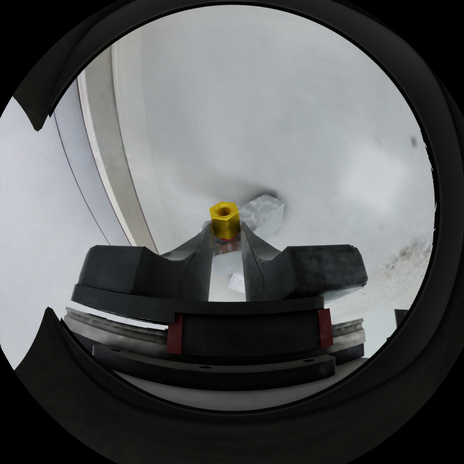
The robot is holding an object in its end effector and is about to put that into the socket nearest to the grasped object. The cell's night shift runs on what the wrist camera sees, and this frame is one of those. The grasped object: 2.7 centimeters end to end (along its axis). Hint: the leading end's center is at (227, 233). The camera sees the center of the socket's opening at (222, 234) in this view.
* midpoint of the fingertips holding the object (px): (226, 220)
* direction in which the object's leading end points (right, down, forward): [0.10, 0.70, 0.71]
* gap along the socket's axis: 3 mm
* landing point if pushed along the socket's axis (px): (227, 235)
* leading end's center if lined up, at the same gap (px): (221, 231)
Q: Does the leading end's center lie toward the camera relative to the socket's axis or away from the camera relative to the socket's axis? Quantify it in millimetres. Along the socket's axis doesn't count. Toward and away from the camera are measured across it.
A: toward, 3 mm
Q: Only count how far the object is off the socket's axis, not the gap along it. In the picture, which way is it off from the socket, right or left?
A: right
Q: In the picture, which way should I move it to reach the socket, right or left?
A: left
